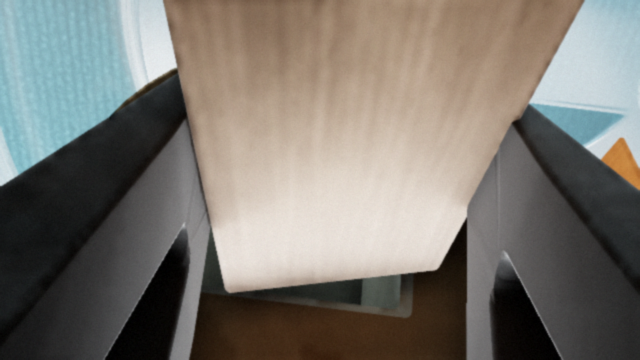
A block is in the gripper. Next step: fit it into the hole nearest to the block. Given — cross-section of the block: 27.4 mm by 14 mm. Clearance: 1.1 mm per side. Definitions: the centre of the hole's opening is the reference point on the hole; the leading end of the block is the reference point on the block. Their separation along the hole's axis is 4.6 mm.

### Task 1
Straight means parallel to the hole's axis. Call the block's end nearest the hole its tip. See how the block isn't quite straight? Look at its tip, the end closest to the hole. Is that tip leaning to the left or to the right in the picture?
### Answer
Right
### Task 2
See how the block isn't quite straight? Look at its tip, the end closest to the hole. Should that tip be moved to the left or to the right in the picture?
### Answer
Left
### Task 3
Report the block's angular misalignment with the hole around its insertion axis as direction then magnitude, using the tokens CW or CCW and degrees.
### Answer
CCW 12
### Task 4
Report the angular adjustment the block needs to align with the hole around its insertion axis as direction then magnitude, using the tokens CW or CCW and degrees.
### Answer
CW 12
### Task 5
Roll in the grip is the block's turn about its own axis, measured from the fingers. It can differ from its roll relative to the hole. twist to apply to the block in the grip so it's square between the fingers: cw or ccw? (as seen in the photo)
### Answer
cw
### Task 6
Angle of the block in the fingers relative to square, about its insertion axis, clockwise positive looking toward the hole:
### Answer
-12°
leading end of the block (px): (326, 231)
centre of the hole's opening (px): (295, 238)
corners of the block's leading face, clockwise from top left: (217, 193), (419, 173), (439, 271), (225, 295)
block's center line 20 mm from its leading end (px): (336, 161)
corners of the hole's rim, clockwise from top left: (195, 169), (404, 198), (399, 309), (176, 281)
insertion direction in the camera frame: [-0.14, 0.41, 0.90]
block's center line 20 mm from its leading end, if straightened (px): (355, 167)
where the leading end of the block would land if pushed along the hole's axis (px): (321, 243)
